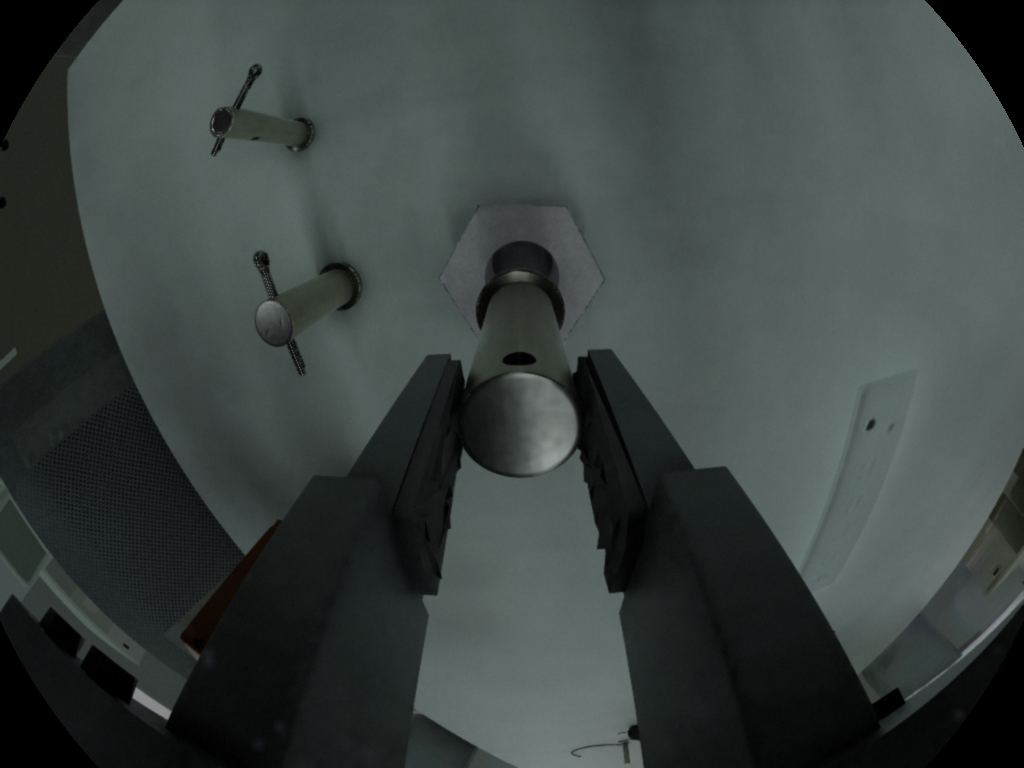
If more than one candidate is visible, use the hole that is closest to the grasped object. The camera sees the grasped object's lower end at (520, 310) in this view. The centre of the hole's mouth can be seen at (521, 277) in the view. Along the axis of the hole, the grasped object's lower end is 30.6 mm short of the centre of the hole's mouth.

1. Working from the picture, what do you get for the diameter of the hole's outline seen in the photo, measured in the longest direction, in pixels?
74
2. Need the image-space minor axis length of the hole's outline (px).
72
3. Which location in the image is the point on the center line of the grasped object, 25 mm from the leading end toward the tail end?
(520, 339)
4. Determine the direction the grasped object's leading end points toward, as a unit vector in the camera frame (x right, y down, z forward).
[0.02, -0.45, 0.89]
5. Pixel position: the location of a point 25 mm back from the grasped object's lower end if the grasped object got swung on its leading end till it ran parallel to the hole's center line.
(519, 338)
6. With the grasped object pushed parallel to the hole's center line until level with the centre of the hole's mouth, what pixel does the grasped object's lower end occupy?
(521, 288)
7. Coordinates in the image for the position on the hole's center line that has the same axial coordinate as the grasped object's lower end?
(521, 296)
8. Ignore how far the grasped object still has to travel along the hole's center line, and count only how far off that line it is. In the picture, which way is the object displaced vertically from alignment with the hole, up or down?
Down
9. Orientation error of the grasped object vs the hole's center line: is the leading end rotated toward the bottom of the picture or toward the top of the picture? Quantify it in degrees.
0 deg
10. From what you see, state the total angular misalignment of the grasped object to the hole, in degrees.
1
